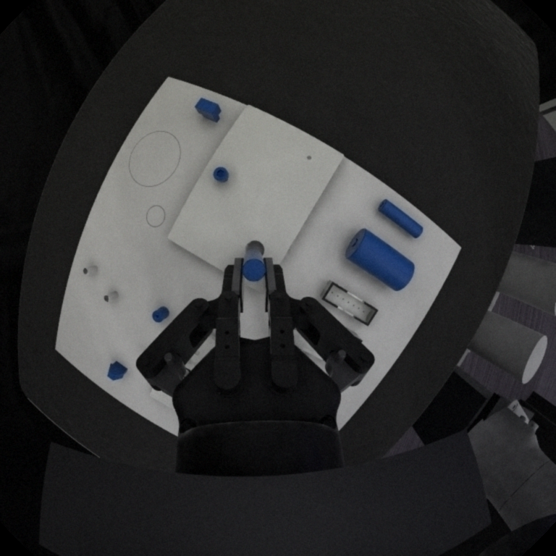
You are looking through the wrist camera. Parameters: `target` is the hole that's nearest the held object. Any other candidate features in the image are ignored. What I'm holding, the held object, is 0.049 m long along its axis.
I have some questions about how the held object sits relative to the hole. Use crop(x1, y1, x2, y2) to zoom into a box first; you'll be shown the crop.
crop(210, 210, 310, 310)
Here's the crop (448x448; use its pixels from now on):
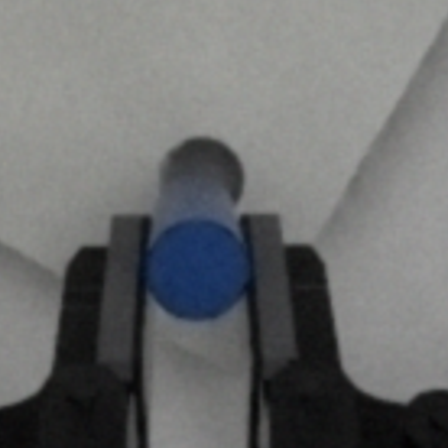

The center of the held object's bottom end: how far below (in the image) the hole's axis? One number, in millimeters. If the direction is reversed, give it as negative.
6.6
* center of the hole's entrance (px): (200, 180)
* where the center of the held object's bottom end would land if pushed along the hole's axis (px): (196, 214)

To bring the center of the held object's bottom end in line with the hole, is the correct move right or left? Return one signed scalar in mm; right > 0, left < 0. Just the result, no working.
0.9

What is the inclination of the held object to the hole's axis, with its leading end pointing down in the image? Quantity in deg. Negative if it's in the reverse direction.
-5.6

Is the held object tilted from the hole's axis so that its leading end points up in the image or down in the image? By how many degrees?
5.6 degrees up
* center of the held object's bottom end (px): (193, 215)
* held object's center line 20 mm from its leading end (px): (195, 235)
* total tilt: 8.1 degrees
